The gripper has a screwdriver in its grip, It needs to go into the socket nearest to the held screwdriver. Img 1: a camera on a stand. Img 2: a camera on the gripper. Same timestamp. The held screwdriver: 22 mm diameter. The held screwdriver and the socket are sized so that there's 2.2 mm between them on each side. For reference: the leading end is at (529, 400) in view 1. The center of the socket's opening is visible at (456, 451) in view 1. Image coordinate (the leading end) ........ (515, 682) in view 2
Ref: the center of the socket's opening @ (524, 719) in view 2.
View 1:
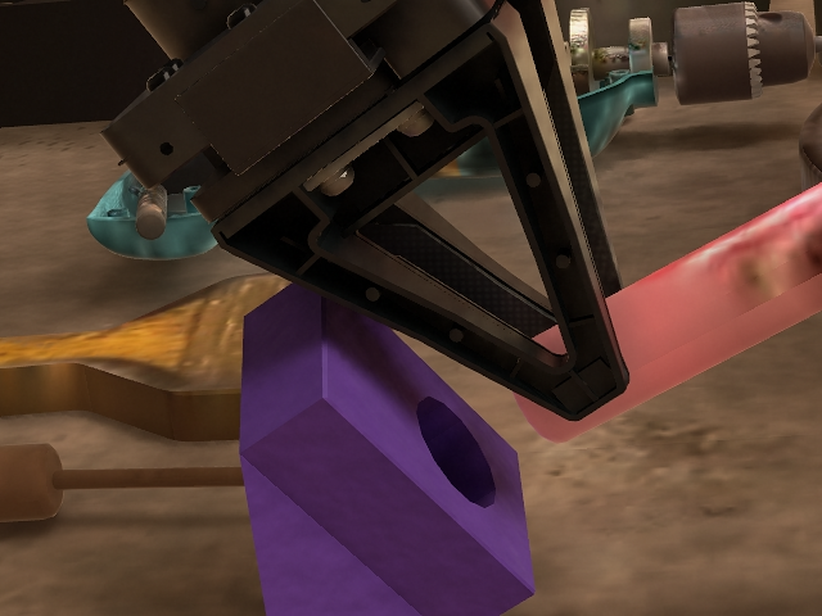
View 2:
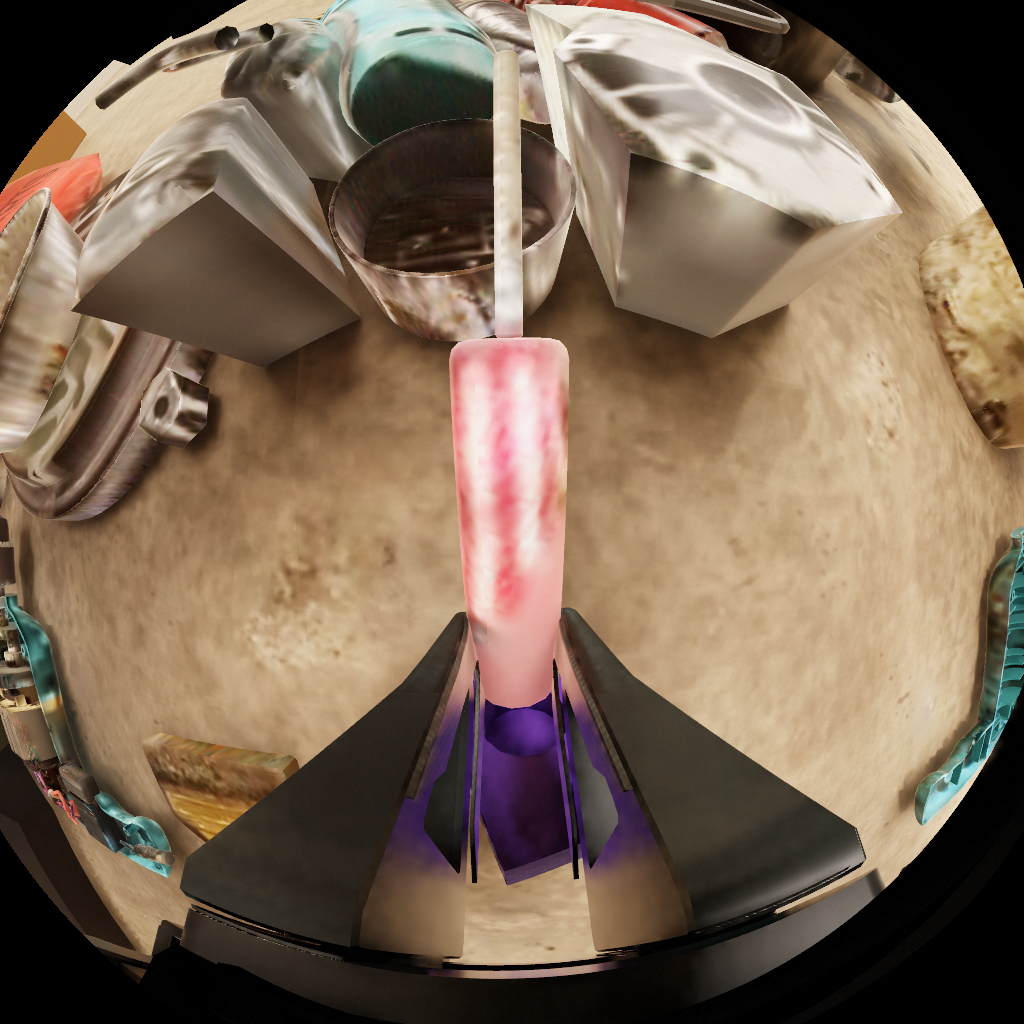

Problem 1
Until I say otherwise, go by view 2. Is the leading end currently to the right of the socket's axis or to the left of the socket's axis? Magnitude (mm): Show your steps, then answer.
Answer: Leading end at (515, 682), socket at (524, 719)
Gap along the axis ≈ 18.3 mm
Pushed straight in, it lands at (516, 719)
Its miss has a component of 7.8 px to the left
Scale that way ≈ 3.38 px/mm
Offset = 7.8 / 3.38 = 2.3 mm
Answer: left, 2.3 mm
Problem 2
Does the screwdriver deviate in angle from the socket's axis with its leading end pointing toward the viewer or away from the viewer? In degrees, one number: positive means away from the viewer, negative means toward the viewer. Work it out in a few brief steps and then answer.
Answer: If it were straight, the screwdriver would be seen about 38° from end-on
It's seen about 43° from end-on
Its tail end leans 43 - 38 = 5° away from the viewer, so its leading end points toward the viewer
Answer: -5
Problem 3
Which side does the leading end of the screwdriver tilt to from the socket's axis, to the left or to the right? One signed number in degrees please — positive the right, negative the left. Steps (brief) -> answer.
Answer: Leading end at (515, 682)
50 mm back along its center line: (512, 509)
If it were straight, that would be at (509, 518)
The difference has a component of 3.2 px to the right
At about 5.05 px/mm, that's 3.2 / 5.05 = 0.6 mm
Its tail end leans asin(0.6 / 50) = 1° that way, so its leading end points to the left
Answer: -1
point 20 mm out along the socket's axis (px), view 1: (535, 401)
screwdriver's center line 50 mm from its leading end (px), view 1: (746, 286)
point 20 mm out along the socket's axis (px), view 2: (523, 678)
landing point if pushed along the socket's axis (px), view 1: (458, 446)
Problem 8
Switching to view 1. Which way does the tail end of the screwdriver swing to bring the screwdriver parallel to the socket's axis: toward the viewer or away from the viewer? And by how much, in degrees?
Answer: 0°
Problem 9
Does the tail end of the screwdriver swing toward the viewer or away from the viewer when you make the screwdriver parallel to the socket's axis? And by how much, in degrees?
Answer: 0°
